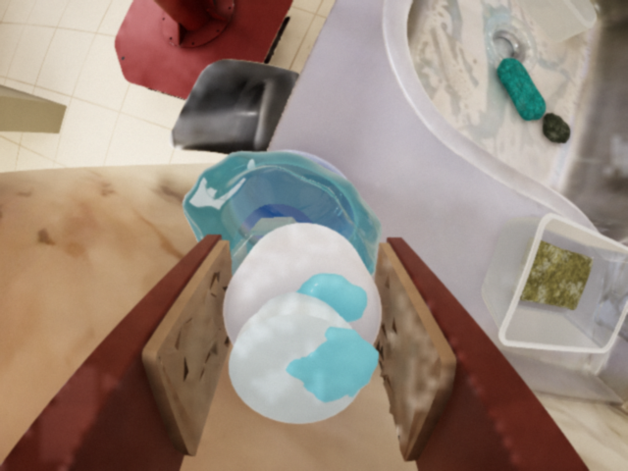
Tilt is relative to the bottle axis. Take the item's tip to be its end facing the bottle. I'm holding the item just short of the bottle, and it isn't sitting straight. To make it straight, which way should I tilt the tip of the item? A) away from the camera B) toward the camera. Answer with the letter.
B
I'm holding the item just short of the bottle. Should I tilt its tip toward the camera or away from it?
Toward the camera.
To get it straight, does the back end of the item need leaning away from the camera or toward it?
Away from the camera
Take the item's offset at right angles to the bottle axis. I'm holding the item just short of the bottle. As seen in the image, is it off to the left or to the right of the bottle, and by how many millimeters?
To the right, 9 mm
